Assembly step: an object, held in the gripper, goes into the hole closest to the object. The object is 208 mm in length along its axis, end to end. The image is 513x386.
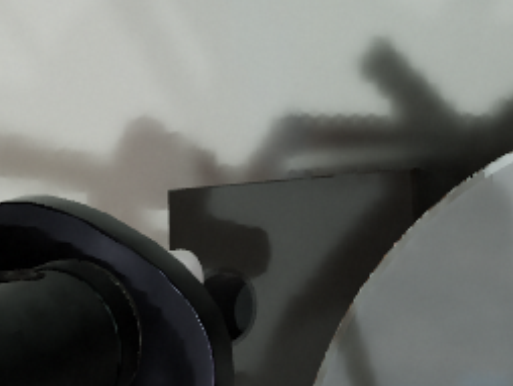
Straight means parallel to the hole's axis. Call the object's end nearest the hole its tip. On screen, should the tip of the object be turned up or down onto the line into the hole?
down

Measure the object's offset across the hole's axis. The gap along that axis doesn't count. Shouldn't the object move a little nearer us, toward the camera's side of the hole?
No

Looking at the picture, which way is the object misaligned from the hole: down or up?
Up

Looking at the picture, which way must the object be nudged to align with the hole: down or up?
Down

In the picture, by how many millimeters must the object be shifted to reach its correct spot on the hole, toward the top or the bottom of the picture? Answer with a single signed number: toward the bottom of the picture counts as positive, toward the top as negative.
+4 mm

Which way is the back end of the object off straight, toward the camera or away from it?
Away from the camera, by 7.6°.

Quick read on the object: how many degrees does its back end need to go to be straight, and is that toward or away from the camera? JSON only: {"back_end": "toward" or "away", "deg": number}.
{"back_end": "toward", "deg": 7.6}

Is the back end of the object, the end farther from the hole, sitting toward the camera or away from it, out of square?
Away from it
